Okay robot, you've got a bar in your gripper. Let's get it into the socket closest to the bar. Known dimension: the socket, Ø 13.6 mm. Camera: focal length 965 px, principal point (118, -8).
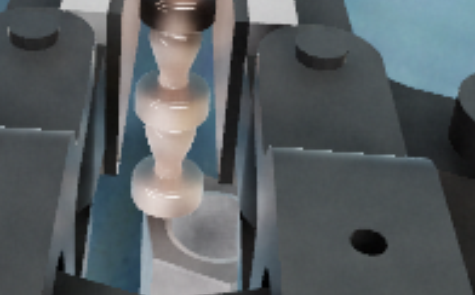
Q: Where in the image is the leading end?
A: (166, 197)
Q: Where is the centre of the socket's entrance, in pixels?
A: (215, 225)
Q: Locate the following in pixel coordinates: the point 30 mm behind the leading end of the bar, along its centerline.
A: (176, 30)
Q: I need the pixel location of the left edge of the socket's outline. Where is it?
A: (171, 221)
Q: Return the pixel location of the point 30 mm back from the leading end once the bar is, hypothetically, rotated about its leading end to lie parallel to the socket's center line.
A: (175, 36)
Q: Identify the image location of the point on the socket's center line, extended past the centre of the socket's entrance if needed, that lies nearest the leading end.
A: (216, 219)
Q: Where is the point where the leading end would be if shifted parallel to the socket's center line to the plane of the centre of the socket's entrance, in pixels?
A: (166, 203)
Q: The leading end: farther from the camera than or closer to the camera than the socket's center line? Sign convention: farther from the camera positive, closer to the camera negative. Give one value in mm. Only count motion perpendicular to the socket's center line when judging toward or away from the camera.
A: +4
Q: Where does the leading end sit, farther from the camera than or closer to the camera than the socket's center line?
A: Farther
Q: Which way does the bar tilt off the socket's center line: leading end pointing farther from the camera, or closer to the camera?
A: Closer
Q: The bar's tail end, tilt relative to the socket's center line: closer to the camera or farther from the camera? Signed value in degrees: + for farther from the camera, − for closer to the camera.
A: +3.5
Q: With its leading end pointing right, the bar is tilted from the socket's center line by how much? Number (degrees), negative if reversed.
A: -0.1
